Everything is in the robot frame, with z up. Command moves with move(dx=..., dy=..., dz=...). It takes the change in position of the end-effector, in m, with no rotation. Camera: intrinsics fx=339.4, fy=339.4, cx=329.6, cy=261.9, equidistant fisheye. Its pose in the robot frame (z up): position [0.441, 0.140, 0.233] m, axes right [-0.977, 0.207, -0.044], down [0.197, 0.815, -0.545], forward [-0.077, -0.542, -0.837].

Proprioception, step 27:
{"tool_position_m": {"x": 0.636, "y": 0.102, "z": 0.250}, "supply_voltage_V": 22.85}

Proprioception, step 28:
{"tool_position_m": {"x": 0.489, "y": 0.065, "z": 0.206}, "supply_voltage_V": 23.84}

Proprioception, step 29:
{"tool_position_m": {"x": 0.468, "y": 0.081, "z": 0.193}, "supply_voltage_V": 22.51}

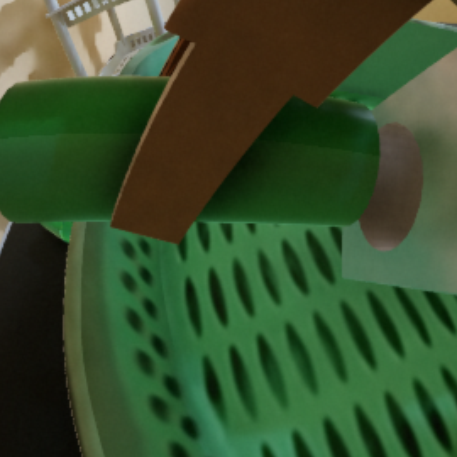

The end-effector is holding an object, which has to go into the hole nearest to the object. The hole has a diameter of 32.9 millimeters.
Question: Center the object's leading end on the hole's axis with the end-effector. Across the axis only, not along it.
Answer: move(dx=0.001, dy=0.003, dz=-0.003)
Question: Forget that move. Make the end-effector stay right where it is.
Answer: move(dx=0.000, dy=0.000, dz=0.000)
